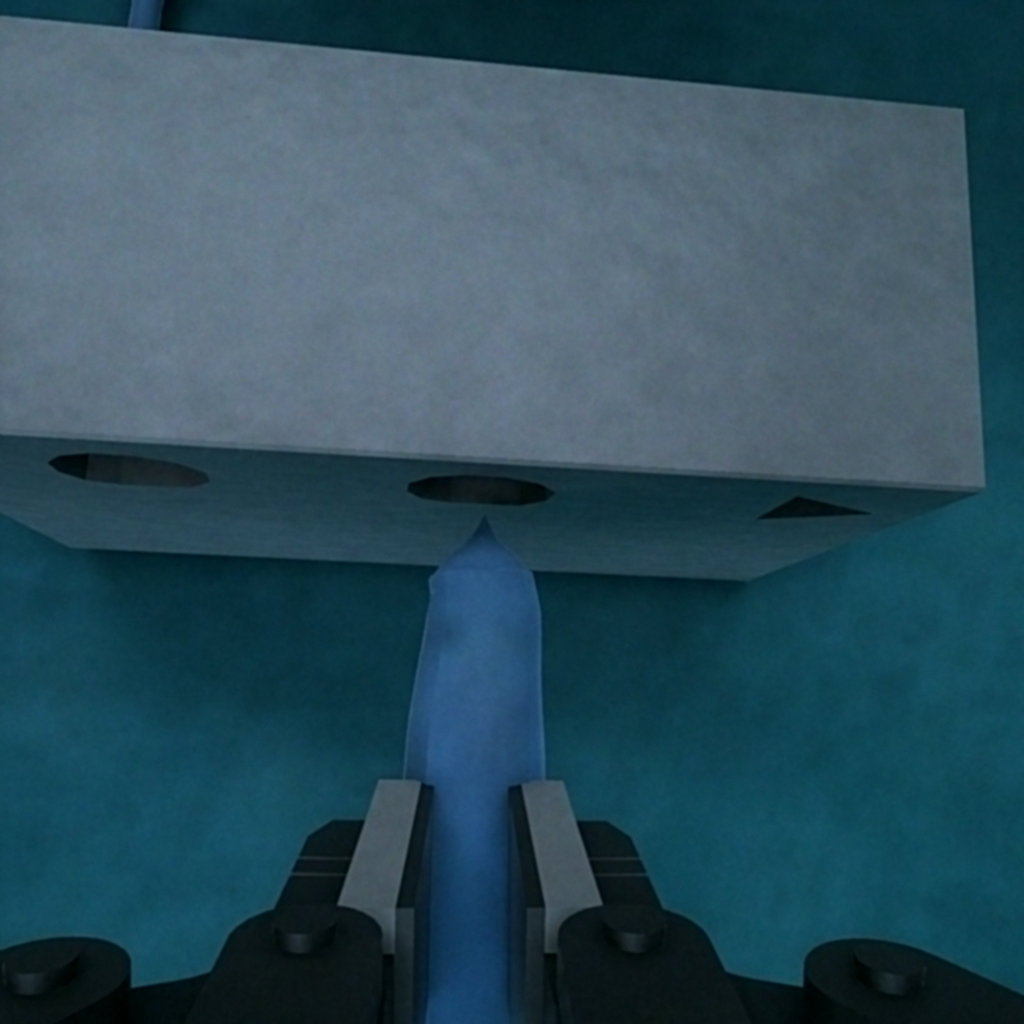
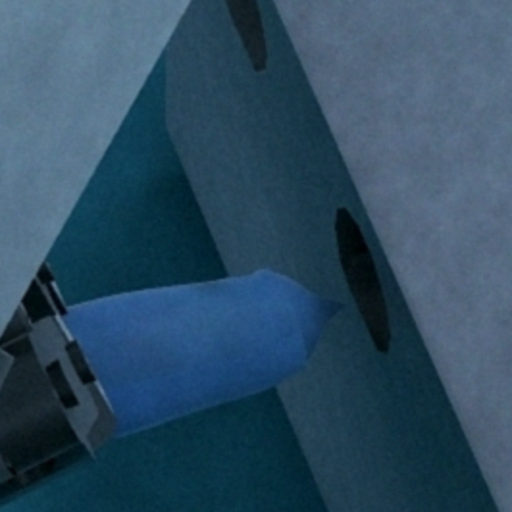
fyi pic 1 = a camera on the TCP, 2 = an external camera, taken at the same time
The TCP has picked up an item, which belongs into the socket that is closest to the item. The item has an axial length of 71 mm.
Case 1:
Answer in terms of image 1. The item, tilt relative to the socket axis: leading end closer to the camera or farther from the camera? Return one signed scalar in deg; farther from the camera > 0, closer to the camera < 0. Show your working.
If it were straight, the item would be seen about 79° from end-on
It's seen about 76° from end-on
Its tail end leans 79 - 76 = 3° closer to the camera, so its leading end points farther from the camera
Answer: 3
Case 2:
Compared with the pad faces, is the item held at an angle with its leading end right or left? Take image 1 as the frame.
right
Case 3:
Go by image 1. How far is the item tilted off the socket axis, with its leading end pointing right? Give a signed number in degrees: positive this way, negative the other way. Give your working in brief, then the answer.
Leading end at [484, 513]
50 mm back along its center line: [467, 921]
If it were straight, that would be at [468, 917]
The difference has a component of 1.4 px left
At about 8.33 px/mm, that's 1.4 / 8.33 = 0.2 mm
Its tail end leans asin(0.2 / 50) = 0° that way
Answer: 0
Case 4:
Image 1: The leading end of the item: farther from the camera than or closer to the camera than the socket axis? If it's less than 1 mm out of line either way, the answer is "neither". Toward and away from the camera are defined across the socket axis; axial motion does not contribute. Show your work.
Image 1: leading end at [484, 513], socket at [480, 492]
Image 2: leading end at [347, 303], socket at [362, 281]
Let g be the gap along the axis, d the offset away from image 1's camera, and s the offset to the right in image 1
s ≈ 0.6 mm
In image 1 it looks 2.8 mm out along the axis: 0.98 g + 0.21 d = 2.8
In image 2 it looks 2.1 mm across the axis (down is positive): 0.55 d + 0.84 s = 2.1
Solving: g = 2.2 mm, d = 2.9 mm
Answer: farther
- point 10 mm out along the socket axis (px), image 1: [477, 569]
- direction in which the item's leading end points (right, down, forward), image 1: [0.04, -0.97, 0.25]
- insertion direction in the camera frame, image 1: [0.03, -0.98, 0.20]
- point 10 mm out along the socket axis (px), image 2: [285, 304]
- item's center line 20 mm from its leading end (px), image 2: [192, 345]
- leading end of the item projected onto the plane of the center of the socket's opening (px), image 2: [364, 298]
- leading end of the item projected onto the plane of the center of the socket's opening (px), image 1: [485, 496]
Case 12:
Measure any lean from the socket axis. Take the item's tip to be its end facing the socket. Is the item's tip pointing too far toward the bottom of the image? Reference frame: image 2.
Yes
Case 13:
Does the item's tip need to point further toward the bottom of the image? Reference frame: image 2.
No
